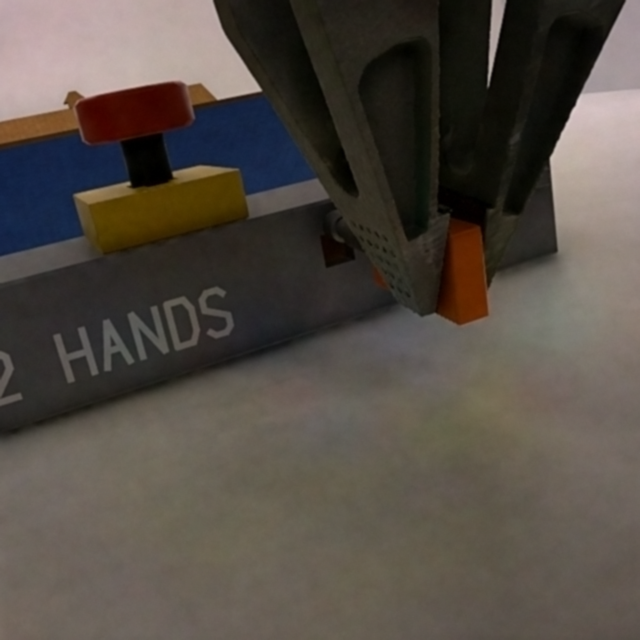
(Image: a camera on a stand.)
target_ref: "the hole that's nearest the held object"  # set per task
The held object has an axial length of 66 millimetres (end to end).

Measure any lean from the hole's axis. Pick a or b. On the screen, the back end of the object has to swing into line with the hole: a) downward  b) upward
b
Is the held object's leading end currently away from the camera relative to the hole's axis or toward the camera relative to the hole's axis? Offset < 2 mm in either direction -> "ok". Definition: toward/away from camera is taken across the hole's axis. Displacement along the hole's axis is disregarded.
Toward
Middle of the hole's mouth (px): (337, 247)
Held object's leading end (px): (334, 224)
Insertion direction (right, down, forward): [-0.40, -0.22, 0.89]
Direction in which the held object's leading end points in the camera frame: [-0.39, -0.28, 0.88]
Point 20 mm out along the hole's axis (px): (370, 258)
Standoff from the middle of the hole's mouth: 1 mm
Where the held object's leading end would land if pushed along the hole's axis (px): (333, 223)
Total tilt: 3°
